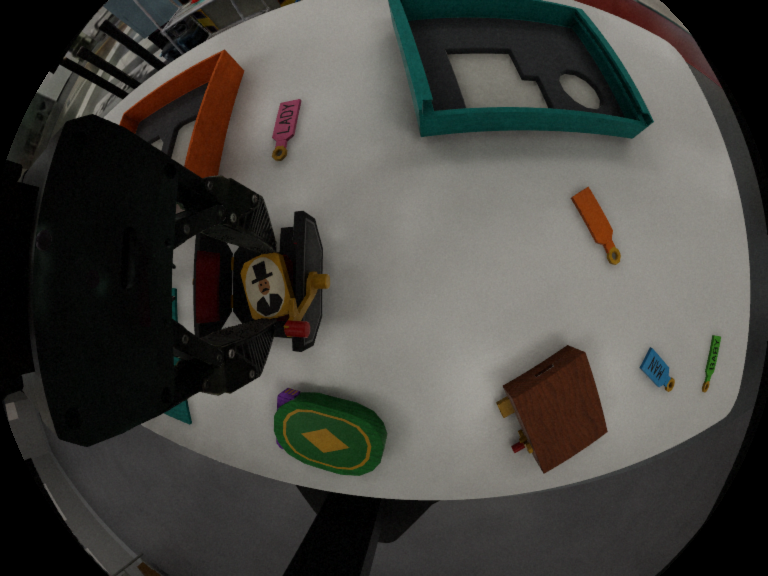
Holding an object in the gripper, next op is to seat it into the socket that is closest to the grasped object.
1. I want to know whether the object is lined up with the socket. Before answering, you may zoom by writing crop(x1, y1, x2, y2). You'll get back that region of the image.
crop(190, 220, 330, 360)
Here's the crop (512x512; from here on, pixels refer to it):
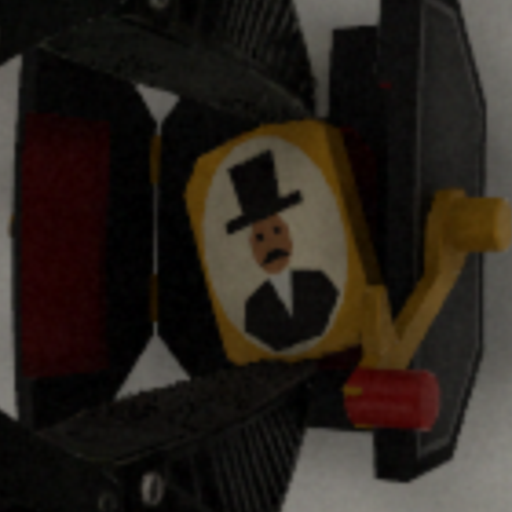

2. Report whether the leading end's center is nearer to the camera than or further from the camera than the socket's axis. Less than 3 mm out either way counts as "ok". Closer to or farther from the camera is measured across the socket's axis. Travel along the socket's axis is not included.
ok

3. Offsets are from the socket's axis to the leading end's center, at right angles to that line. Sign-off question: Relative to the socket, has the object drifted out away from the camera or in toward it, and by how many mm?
In toward the camera, 2.2 mm

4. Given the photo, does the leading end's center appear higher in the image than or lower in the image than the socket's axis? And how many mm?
0.4 mm higher

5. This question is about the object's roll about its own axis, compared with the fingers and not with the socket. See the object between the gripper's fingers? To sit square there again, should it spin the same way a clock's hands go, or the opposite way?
It should spin the same way as a clock's hands, by 20°.

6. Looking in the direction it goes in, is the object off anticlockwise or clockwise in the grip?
anticlockwise

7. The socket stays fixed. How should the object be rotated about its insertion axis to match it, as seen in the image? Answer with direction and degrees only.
clockwise 19 degrees

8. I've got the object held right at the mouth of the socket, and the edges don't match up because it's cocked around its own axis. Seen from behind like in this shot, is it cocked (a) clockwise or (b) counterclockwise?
b

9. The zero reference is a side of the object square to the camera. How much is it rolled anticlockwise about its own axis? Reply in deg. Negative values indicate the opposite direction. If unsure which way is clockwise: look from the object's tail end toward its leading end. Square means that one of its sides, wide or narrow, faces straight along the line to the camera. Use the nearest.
20
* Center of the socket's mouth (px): (290, 247)
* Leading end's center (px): (290, 245)
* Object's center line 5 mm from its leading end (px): (277, 245)
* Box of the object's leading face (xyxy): [196, 102, 399, 382]
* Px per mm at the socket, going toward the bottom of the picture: 4.8
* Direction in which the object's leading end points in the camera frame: [0.17, 0.01, 0.99]
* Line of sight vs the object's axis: 34 degrees
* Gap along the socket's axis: 3.5 mm
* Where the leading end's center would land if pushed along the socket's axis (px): (299, 245)
